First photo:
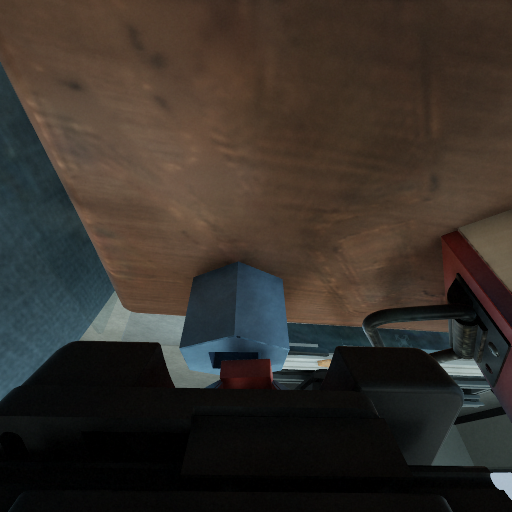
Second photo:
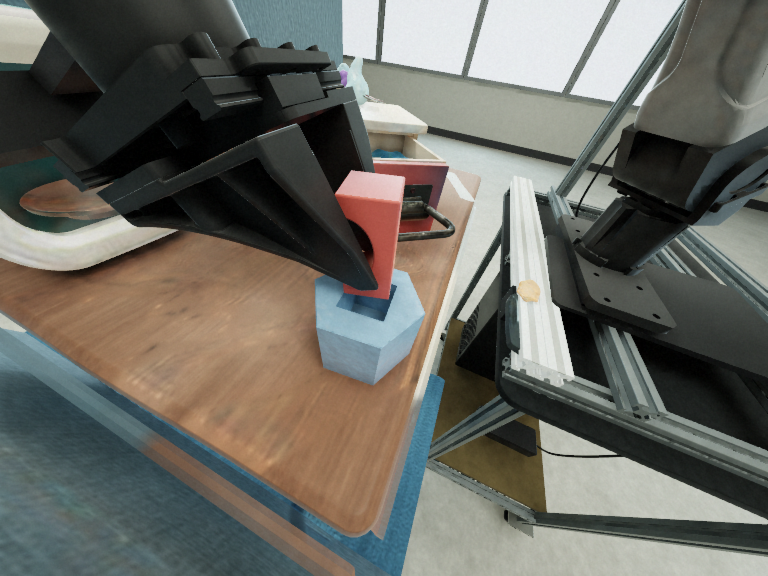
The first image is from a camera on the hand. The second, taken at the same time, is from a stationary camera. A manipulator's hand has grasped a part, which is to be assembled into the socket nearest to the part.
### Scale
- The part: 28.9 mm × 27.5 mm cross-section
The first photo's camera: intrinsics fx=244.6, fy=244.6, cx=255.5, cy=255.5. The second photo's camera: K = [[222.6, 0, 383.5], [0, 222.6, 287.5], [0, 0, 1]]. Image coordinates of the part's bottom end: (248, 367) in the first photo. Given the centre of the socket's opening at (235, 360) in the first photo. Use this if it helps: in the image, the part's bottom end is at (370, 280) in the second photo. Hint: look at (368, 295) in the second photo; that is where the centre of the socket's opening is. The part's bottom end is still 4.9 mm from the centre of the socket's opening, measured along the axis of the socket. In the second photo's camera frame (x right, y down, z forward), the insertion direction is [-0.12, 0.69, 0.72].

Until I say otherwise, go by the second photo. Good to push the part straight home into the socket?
Not yet. Swing the part's tail end 3 degrees right, pivoting on its leading end. Roll it 9 degrees clockwise, as seen from its tail end. Move the part 9 mm toward the camera. Then guide it straight in.
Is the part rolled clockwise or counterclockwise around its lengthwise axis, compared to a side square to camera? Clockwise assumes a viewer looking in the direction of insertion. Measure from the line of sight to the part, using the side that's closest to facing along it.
clockwise
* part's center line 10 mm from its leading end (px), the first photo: (248, 385)
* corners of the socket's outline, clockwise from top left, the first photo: (208, 351), (261, 352), (258, 368), (212, 368)
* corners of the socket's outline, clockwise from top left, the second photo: (355, 273), (397, 285), (383, 321), (335, 306)
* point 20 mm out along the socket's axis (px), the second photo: (370, 272)
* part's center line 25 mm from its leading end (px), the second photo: (371, 248)
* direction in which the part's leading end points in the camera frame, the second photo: [-0.06, 0.69, 0.72]
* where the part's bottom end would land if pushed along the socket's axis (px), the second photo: (369, 285)
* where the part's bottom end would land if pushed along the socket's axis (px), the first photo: (248, 359)
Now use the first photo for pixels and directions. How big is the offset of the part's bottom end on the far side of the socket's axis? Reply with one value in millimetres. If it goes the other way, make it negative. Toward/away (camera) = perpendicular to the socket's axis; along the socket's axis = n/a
-2
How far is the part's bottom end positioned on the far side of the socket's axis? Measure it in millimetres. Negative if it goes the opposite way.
-2
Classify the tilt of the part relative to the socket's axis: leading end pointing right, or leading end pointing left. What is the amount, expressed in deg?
1 degree right
